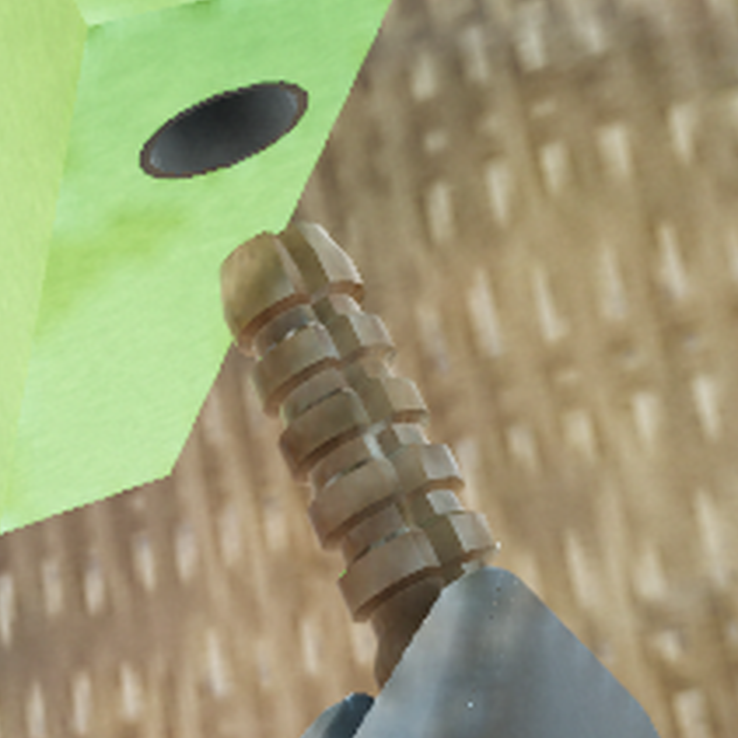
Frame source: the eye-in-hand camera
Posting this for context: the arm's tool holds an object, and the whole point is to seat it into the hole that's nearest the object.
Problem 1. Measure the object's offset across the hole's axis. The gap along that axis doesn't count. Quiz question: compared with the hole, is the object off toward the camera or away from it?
Away from it
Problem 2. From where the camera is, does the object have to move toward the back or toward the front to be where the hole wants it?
front
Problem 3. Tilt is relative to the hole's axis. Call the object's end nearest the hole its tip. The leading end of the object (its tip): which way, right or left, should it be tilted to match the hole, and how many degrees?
Right, 2°
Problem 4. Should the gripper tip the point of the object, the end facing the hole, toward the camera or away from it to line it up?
Toward the camera
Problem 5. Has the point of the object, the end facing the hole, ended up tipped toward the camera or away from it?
Away from it
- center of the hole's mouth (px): [224, 132]
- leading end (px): [268, 250]
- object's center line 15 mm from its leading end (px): [366, 456]
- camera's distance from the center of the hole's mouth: 10.5 cm
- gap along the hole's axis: 7.4 mm
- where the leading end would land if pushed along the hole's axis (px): [225, 151]
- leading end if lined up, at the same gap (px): [269, 233]
